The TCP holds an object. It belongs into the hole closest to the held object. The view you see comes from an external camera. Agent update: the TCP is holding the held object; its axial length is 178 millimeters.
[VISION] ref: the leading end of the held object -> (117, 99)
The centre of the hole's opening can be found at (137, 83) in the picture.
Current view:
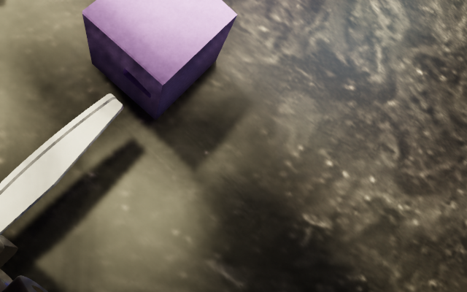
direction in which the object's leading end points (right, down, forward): [0.64, -0.71, 0.29]
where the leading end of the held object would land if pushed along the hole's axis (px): (135, 82)
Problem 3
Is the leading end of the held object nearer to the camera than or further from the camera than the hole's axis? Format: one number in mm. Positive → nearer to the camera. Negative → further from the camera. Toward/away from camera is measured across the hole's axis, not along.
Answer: -0.5
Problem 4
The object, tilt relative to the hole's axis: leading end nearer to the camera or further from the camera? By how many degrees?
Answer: 4° nearer
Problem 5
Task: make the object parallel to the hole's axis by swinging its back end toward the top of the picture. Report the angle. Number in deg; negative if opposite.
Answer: 0
